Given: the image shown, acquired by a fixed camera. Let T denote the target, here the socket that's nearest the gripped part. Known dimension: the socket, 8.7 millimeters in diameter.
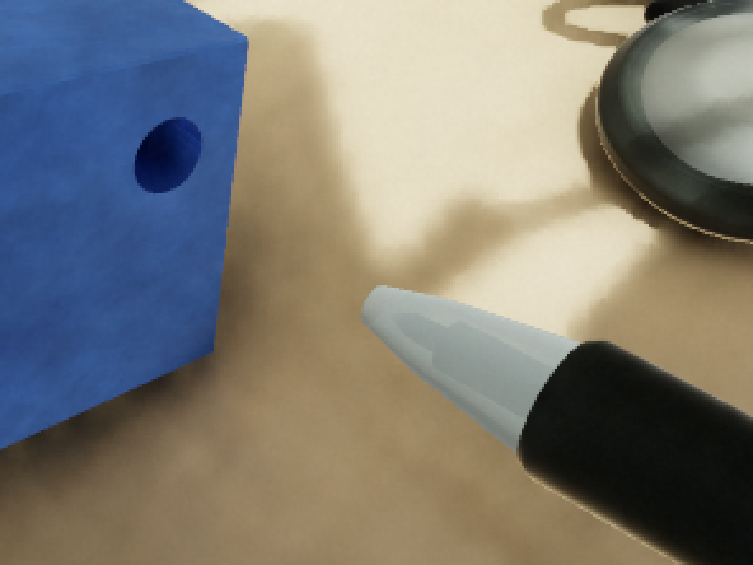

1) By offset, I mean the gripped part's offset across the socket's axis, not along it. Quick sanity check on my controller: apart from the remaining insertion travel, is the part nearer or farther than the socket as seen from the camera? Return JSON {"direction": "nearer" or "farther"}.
{"direction": "nearer"}
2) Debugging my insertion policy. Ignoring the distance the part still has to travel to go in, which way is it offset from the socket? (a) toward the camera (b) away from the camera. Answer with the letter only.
a
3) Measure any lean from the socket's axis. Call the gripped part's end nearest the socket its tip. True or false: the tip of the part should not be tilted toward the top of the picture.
False
